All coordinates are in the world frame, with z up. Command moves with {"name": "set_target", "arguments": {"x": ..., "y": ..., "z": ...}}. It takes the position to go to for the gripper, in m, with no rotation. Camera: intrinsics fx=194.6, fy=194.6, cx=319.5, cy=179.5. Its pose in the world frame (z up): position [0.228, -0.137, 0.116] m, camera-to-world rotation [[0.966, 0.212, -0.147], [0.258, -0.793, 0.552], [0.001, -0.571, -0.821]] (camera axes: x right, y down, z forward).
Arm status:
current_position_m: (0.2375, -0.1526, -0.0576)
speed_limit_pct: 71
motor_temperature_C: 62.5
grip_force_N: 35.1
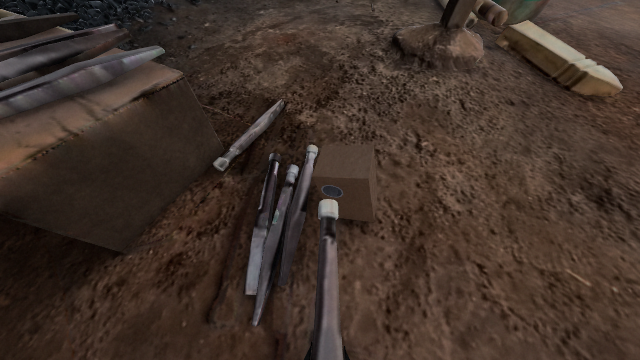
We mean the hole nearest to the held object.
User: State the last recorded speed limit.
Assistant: 71%
